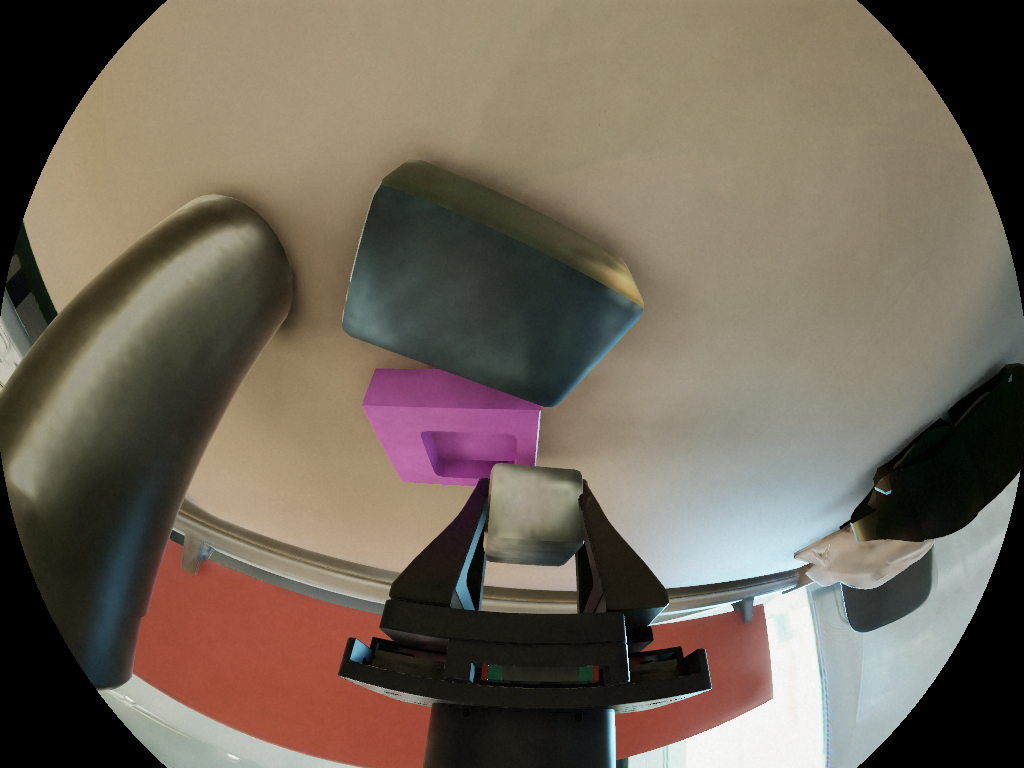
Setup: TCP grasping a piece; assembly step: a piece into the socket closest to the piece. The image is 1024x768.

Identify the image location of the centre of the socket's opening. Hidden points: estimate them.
(471, 457)
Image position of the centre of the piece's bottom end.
(532, 484)
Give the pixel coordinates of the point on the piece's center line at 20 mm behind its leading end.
(530, 523)
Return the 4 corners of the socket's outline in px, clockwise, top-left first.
(418, 430), (516, 433), (516, 479), (436, 476)
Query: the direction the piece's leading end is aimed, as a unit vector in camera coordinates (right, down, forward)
[0.06, -0.72, 0.69]
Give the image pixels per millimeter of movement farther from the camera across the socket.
1.0
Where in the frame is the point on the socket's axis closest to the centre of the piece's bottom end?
(468, 482)
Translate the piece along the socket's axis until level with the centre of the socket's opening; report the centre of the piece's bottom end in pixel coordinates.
(532, 459)
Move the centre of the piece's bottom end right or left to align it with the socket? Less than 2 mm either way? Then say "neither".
left
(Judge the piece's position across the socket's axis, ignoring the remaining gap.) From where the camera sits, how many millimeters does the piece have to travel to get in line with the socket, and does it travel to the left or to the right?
29.9 mm, to the left
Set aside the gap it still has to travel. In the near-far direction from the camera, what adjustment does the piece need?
Move it farther from the camera.
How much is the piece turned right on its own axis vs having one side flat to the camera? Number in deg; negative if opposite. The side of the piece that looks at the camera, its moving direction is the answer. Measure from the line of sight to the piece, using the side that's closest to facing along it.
8
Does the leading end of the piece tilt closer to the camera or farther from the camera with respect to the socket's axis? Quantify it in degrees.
1° farther
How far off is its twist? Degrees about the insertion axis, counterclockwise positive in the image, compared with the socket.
-6
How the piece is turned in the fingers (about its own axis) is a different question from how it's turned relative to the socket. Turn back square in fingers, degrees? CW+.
-8°
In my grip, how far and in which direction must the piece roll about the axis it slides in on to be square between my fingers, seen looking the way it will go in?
8° counterclockwise
